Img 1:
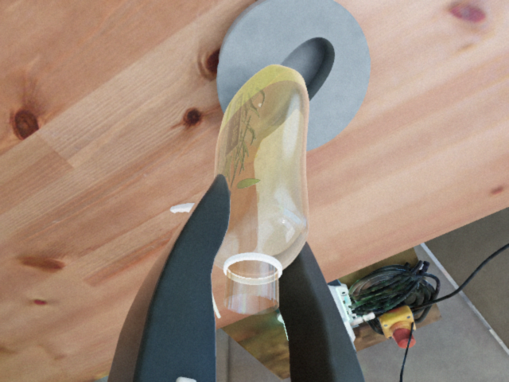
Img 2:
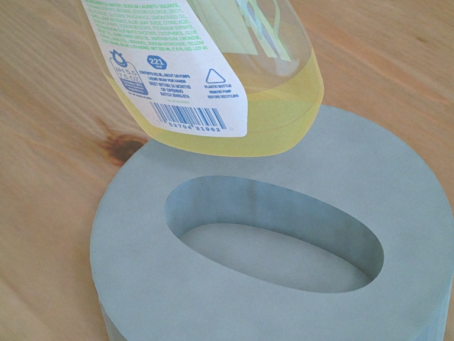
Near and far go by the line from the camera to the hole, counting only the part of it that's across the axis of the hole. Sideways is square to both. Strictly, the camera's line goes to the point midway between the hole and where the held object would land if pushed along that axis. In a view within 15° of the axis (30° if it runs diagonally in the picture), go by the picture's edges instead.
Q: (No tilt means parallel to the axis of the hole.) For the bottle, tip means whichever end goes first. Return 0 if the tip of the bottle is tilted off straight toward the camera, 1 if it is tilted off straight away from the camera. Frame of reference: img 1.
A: 0
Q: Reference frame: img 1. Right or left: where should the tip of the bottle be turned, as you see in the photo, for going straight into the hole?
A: left
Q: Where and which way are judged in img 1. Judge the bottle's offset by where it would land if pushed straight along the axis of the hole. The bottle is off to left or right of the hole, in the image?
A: Left
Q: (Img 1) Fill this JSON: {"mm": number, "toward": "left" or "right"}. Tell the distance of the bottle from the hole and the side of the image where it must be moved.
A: {"mm": 28, "toward": "right"}
